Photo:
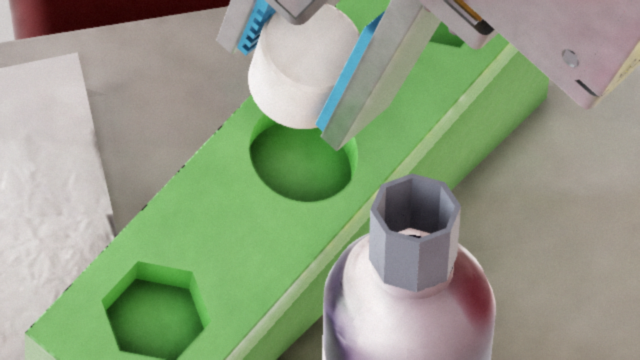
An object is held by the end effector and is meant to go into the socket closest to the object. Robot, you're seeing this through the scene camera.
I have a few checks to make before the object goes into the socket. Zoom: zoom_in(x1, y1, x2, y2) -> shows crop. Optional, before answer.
zoom_in(150, 20, 430, 300)
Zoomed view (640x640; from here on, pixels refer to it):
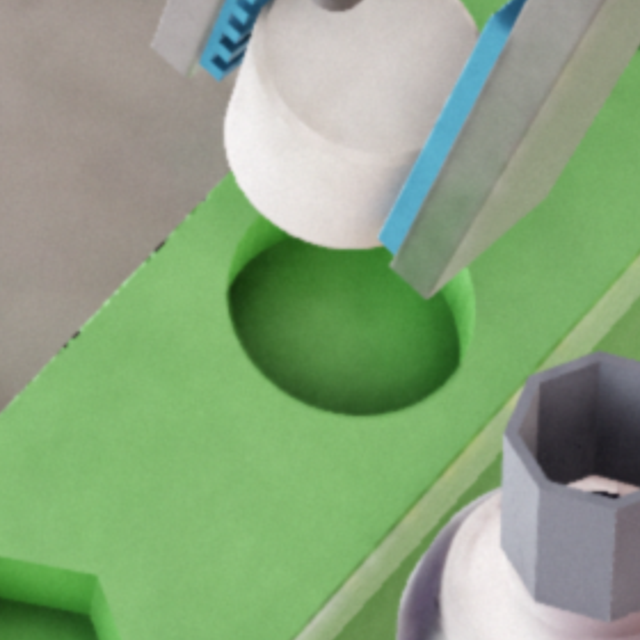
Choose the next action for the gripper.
Swing the object's tail end 3 degrees left, pivoting on its leading end. Shift the object 6.4 mm right and 4.3 mm closer to the camera. Then push it straight in.
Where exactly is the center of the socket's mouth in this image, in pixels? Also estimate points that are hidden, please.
(351, 299)
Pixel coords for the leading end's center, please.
(338, 144)
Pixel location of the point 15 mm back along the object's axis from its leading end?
(360, 87)
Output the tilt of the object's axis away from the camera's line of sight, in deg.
28
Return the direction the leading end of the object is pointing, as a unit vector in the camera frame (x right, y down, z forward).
[-0.17, 0.40, 0.90]
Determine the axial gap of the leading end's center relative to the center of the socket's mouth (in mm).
32.1
